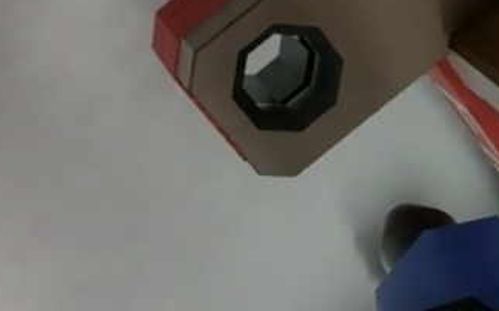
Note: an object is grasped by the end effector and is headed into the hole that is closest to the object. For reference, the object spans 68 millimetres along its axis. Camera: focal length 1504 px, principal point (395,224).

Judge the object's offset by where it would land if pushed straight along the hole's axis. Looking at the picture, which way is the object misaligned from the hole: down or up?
Down

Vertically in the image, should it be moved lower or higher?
Higher

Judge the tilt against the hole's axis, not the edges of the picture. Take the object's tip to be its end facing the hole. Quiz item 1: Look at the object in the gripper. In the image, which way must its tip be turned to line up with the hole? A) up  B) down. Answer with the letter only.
B

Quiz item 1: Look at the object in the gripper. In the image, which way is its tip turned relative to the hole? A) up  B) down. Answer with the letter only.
A

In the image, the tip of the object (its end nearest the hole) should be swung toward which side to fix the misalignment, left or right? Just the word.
left

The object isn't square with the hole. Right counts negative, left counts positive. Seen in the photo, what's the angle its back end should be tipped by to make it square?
-2°

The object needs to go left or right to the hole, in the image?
Left
